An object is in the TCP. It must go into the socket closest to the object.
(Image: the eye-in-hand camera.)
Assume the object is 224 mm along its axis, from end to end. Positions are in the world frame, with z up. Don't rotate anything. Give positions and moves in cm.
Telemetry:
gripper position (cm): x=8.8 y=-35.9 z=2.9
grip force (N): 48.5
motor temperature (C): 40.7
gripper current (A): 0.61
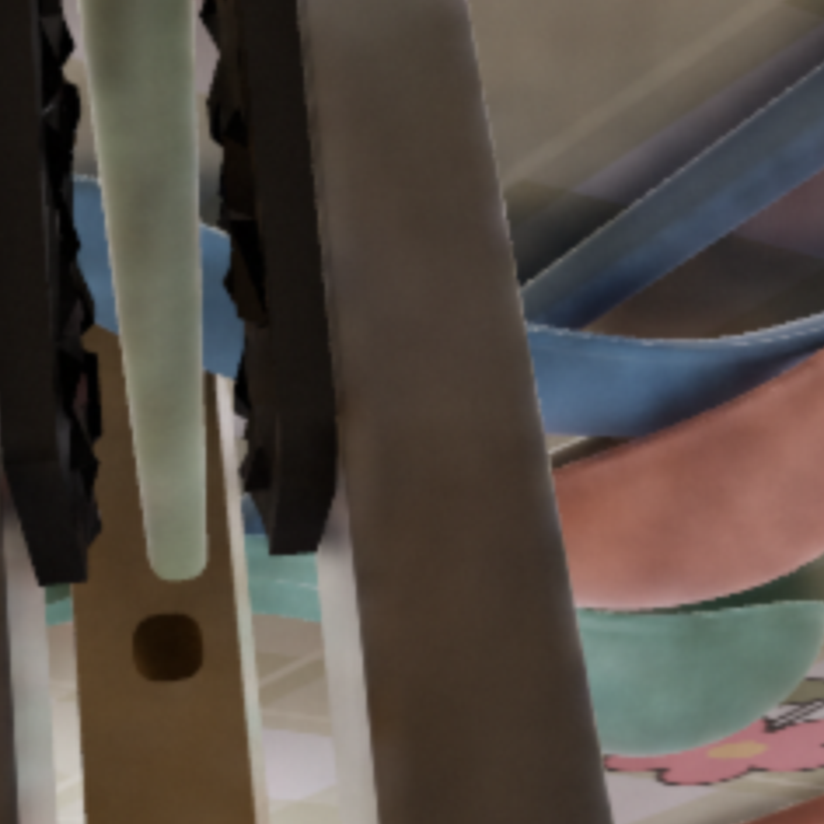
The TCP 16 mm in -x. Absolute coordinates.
x=7.2 y=-35.9 z=2.9
